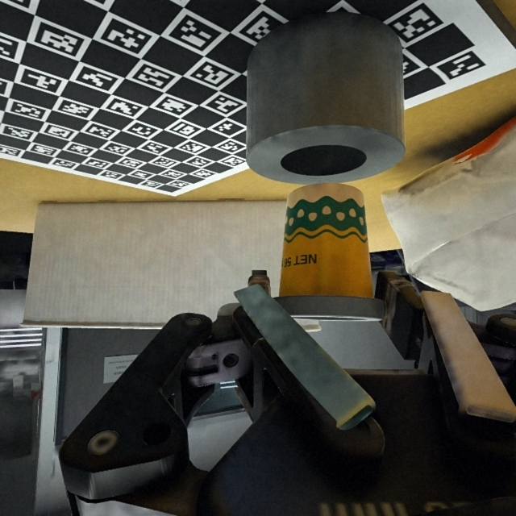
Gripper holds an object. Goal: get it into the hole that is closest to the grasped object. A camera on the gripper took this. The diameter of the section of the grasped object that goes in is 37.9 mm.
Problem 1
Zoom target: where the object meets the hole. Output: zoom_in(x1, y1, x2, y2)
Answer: zoom_in(200, 70, 490, 360)
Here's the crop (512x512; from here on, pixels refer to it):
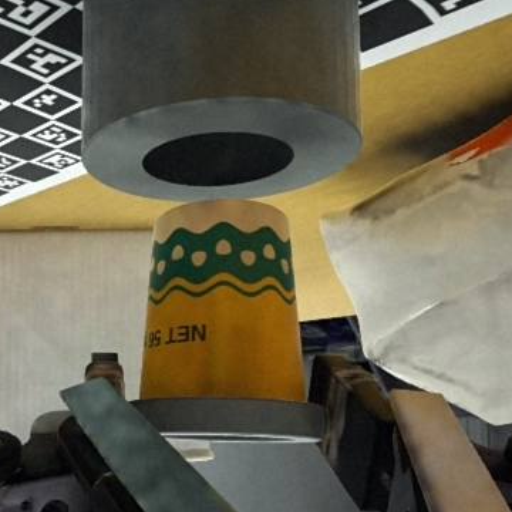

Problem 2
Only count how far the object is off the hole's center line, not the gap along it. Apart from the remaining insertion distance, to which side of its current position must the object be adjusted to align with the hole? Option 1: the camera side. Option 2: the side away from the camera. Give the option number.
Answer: 1

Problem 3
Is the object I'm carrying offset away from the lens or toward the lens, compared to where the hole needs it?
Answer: It's offset away from the lens.

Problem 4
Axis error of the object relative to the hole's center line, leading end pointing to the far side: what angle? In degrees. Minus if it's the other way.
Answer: 6

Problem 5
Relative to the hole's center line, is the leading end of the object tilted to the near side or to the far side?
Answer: far side

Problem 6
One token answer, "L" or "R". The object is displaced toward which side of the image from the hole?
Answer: R
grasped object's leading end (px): [220, 224]
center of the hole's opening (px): [216, 162]
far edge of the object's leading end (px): [220, 246]
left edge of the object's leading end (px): [154, 226]
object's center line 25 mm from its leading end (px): [220, 315]
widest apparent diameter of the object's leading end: 135 px
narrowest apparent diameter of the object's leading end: 49 px
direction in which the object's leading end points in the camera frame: [0.03, -0.98, 0.20]
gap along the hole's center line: 15.0 mm
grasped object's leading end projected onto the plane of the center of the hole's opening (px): [219, 170]
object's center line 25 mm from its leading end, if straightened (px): [220, 317]
